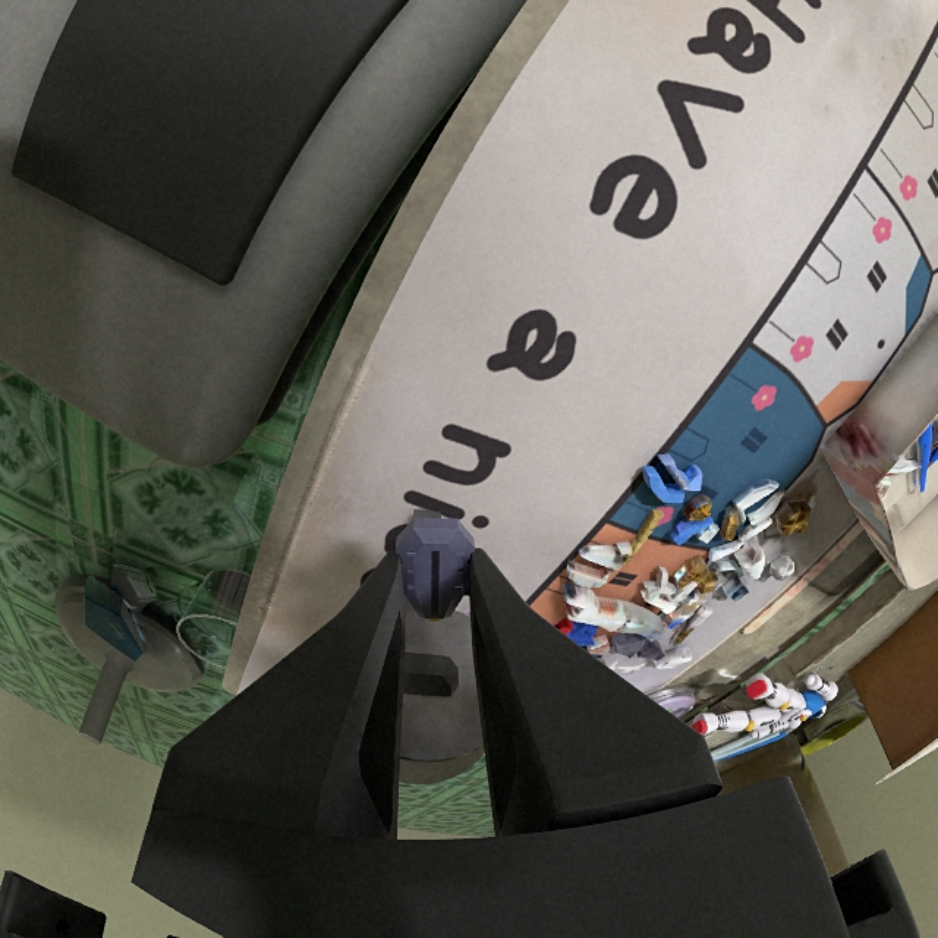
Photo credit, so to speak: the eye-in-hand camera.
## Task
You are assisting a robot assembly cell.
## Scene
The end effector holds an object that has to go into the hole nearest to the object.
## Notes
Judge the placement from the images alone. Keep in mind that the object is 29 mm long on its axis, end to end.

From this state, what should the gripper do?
Tilt the object's tail end 9.9° to the right and 7.6° toward the viewer, pivoting on its leading end. Move the object 2.1 mm away from the viewer. Then slide it straight in.
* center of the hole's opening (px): (423, 674)
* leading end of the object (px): (434, 615)
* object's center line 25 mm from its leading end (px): (435, 536)
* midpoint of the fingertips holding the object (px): (436, 568)
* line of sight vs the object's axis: 45.6°
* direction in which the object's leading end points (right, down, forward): [-0.05, 0.89, 0.45]
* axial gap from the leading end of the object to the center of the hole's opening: 34.6 mm
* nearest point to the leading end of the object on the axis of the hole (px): (440, 610)
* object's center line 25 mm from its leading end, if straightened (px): (451, 549)
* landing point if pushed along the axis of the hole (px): (418, 678)
